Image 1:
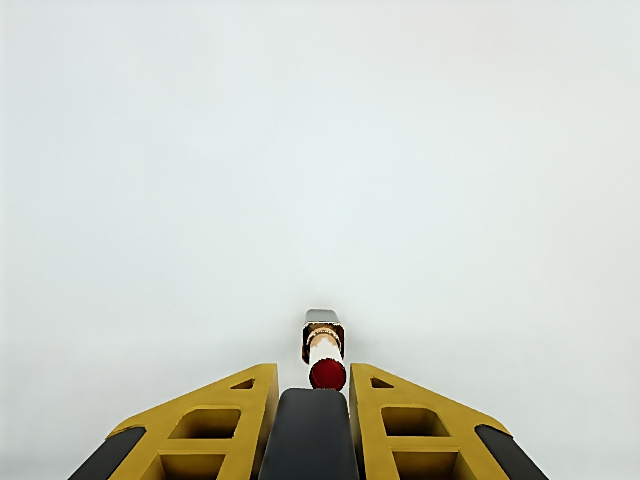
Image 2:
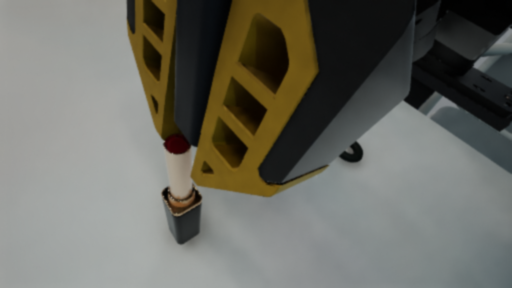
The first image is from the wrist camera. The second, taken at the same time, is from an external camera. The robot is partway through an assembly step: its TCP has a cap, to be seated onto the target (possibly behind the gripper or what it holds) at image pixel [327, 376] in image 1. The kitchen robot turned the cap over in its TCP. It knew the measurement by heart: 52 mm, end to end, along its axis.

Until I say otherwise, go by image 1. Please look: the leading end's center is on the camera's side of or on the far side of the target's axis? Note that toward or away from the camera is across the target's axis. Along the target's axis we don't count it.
far side

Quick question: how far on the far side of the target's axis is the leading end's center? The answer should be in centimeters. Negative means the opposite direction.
0.7

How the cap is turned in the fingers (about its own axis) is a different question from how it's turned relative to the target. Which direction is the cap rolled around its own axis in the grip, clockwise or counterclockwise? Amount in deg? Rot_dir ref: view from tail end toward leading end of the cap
3° clockwise

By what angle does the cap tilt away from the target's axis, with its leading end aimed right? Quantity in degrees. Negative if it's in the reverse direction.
1

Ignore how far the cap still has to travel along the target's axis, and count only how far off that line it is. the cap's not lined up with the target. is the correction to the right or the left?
to the right

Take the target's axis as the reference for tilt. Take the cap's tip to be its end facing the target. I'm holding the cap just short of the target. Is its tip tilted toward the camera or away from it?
Toward the camera.

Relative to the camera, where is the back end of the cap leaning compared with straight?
Away from the camera

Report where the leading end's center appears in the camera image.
(311,423)

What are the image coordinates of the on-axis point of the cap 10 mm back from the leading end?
(310,449)

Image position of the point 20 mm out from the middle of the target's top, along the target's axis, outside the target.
(332,408)

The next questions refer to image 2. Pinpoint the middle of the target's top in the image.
(177,143)

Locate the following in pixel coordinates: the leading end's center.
(203,125)

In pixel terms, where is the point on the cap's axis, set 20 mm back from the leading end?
(211,72)

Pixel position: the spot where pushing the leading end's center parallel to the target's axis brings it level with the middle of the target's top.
(202,141)

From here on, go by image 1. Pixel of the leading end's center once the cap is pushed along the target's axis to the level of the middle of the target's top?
(312,408)

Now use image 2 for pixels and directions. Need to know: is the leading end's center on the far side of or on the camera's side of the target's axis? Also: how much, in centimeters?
0.0 cm
